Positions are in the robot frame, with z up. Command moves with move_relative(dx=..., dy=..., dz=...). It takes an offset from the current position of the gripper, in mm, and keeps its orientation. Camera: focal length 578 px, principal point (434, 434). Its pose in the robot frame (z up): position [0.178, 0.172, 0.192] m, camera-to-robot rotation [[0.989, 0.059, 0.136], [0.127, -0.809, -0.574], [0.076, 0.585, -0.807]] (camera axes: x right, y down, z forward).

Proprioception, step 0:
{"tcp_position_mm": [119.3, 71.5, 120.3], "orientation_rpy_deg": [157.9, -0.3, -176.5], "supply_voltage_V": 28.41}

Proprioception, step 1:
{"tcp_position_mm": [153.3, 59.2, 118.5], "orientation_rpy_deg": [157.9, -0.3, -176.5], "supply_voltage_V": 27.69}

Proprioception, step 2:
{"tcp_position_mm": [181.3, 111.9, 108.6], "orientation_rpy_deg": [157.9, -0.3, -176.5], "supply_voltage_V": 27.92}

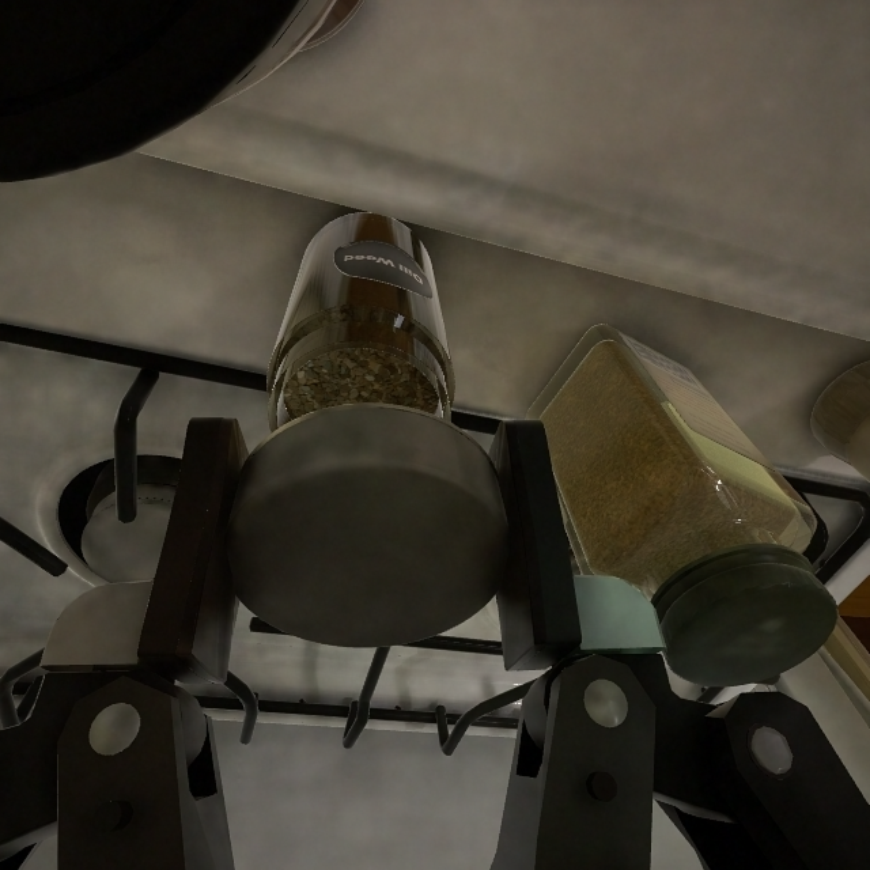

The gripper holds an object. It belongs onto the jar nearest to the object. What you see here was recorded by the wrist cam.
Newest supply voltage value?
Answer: 27.92 V
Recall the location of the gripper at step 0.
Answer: [119.3, 71.5, 120.3]
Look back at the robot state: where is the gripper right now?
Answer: [181.3, 111.9, 108.6]
